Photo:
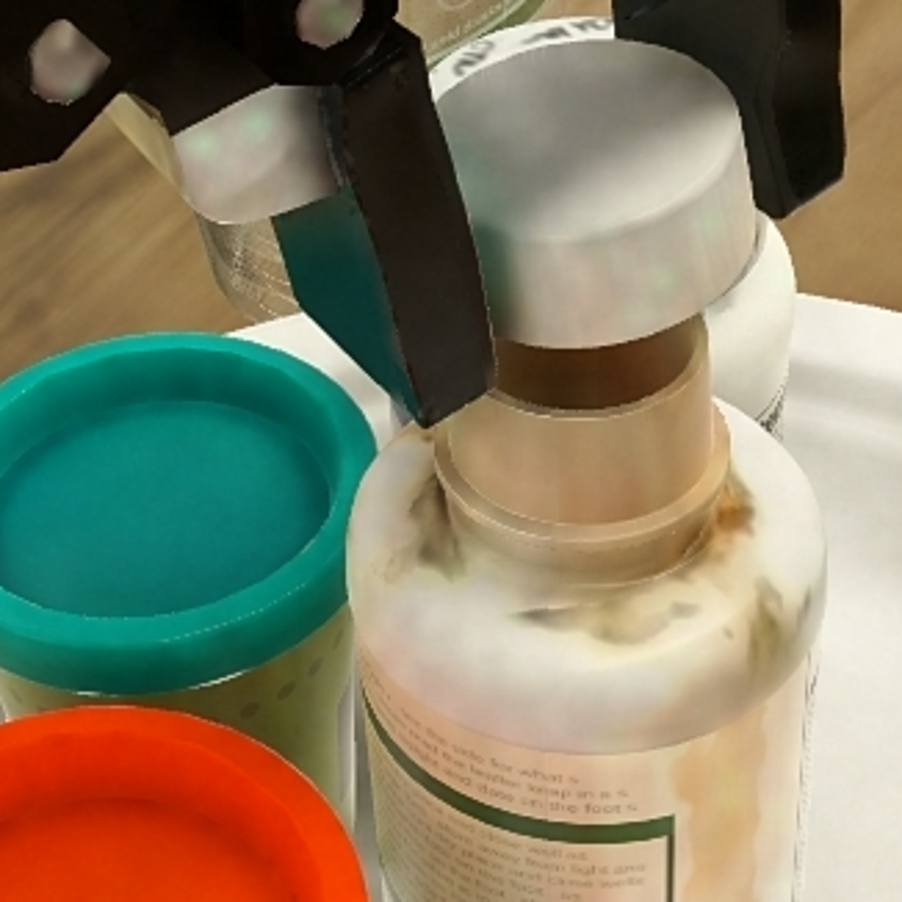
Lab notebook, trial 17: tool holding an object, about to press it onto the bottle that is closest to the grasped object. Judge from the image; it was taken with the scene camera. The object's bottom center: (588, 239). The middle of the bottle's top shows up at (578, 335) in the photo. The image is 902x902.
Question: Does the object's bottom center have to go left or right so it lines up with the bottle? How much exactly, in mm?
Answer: 0.8 mm left
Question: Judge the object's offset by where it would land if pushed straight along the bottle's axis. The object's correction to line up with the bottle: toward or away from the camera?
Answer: Toward
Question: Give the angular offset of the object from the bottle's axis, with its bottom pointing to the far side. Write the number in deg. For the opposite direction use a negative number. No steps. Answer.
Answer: +5
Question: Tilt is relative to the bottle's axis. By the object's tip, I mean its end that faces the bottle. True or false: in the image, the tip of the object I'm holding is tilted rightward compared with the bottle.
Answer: True
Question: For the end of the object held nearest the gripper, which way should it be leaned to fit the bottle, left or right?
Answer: right
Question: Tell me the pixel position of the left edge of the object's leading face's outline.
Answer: (425, 254)
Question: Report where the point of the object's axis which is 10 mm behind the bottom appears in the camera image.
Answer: (572, 143)
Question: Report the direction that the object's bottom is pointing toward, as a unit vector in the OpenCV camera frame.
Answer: [0.22, 0.79, 0.57]
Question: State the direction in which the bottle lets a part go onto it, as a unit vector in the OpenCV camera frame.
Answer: [0.09, 0.85, 0.53]
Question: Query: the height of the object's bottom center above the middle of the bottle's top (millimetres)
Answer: 7.8
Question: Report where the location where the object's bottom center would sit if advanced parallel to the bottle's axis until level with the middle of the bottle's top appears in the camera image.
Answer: (588, 315)
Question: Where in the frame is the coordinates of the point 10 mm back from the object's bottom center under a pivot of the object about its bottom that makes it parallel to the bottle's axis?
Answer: (587, 136)
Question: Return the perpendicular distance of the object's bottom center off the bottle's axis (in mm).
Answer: 2.9
